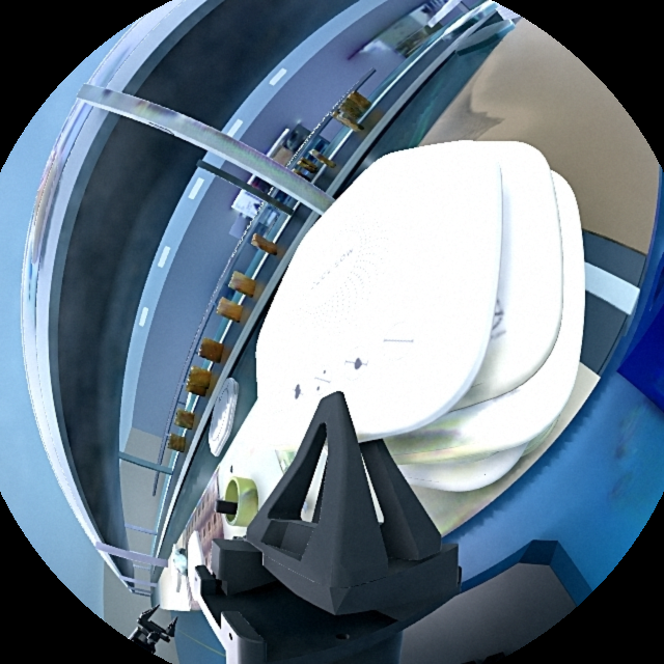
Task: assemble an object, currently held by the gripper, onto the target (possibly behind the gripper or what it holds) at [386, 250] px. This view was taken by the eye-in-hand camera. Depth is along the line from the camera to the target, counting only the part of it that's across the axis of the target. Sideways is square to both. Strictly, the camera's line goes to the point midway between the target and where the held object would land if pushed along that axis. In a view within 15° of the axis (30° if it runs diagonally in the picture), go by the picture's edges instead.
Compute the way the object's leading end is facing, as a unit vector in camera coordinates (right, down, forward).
[0.79, 0.39, 0.48]
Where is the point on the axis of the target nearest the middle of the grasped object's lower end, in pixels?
(371, 239)
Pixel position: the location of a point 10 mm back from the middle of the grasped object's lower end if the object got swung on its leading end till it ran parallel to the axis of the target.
(331, 268)
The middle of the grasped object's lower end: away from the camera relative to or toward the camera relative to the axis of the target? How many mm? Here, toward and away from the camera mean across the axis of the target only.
away, 6.1 mm
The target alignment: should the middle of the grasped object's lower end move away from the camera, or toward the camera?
toward
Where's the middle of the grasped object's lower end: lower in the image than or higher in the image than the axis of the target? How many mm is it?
lower, 33.8 mm
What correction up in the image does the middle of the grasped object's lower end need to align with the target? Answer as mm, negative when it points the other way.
+33.8
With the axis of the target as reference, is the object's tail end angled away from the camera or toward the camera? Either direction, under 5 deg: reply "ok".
ok
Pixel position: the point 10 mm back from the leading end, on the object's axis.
(331, 268)
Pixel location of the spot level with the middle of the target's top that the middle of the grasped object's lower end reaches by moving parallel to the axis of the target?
(357, 284)
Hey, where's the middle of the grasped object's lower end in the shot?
(341, 274)
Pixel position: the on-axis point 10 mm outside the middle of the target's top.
(377, 243)
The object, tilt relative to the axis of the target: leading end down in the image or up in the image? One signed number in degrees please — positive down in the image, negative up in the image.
0
